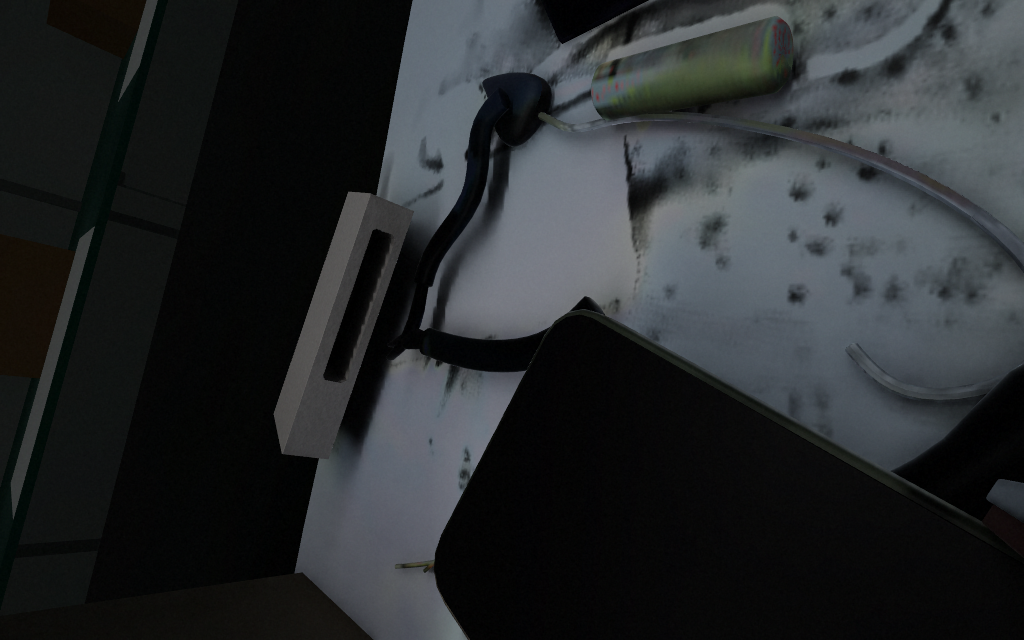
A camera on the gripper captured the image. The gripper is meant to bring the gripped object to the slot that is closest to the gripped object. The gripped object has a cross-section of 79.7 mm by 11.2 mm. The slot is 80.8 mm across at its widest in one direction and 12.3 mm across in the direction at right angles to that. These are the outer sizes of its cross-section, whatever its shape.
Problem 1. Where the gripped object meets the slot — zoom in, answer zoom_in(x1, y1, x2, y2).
zoom_in(170, 40, 770, 640)
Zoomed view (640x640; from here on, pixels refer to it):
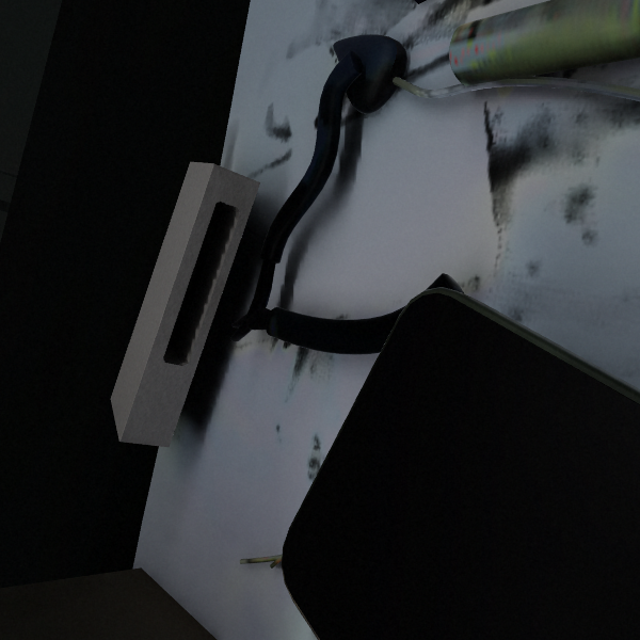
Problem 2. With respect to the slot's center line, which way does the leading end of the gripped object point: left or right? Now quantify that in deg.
10 degrees left
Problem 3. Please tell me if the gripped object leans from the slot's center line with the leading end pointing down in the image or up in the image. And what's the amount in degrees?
12 degrees up
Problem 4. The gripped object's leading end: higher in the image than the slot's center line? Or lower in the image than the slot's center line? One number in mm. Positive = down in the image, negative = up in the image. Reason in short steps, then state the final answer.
Leading end at (354, 425), slot at (201, 285)
Gap along the axis ≈ 154.3 mm
Pushed straight in, it lands at (205, 287)
Its miss has a component of 2.5 px down in the image
Scale that way ≈ 2.04 px/mm
Offset = 2.5 / 2.04 = 1.2 mm
Final answer: 1.2
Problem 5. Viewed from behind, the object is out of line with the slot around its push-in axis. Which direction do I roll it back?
Counterclockwise
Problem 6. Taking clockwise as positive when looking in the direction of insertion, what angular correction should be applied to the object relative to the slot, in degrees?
-3°
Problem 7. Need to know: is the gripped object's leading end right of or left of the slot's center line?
Right
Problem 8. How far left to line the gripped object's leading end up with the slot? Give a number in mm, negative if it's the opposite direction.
1.6
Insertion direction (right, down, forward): [-0.48, -0.23, 0.85]
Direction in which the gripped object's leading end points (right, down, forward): [-0.60, -0.41, 0.68]
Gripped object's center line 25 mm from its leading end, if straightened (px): (412, 479)
